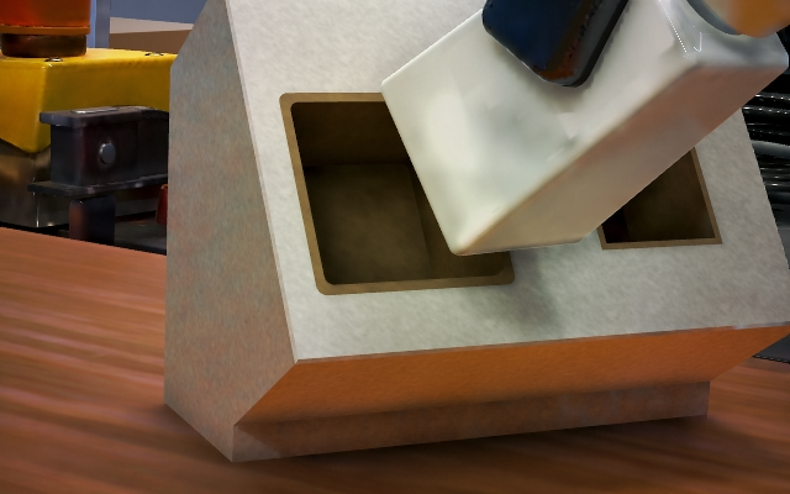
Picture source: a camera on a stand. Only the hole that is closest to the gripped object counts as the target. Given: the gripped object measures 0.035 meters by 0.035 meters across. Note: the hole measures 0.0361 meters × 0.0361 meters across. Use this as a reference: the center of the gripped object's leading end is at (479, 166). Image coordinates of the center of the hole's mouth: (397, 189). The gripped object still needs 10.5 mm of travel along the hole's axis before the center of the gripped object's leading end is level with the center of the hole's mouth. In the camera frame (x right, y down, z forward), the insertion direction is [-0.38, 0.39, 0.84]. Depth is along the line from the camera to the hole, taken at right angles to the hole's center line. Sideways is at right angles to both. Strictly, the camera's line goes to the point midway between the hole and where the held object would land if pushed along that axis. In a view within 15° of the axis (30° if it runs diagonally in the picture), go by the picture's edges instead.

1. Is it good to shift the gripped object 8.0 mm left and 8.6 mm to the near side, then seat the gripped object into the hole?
No. Tilt the gripped object's tail end 6 degrees left and 17 degrees to the near side, pivoting on its leading end. Roll it 10 degrees clockwise, as seen from its tail end. Then make that move, and slide it straight in.
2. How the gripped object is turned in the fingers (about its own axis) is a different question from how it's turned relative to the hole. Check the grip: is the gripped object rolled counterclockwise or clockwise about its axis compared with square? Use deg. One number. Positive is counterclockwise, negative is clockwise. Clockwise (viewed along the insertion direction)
9
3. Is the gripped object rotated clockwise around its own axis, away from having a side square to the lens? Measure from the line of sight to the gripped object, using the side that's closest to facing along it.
Yes
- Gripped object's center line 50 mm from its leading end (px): (675, 13)
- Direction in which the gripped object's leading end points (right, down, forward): [-0.60, 0.47, 0.65]
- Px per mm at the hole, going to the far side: 4.5
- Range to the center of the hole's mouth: 30.5 cm
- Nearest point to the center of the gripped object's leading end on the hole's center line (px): (420, 164)
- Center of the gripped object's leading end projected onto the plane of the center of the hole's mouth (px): (455, 190)
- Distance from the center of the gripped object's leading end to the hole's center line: 11.8 mm
